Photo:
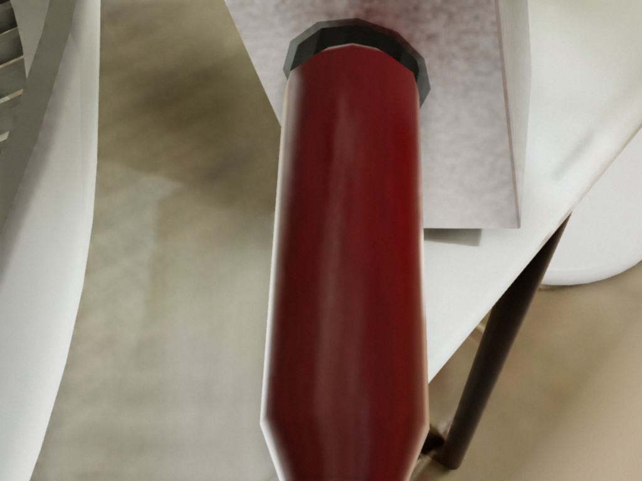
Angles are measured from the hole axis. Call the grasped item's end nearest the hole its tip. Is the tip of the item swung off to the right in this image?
No.
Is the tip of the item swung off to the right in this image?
No.
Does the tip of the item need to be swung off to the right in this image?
Yes.
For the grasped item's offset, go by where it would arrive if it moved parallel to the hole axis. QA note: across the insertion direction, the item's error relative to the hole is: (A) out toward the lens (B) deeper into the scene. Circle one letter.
A
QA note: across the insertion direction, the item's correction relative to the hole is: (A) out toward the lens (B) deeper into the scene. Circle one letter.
B
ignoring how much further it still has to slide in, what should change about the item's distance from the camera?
make it farther
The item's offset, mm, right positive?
-0.8 mm
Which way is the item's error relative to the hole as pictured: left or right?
Left
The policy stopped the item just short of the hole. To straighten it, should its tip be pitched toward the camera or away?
Its tip should be pitched away from the camera.
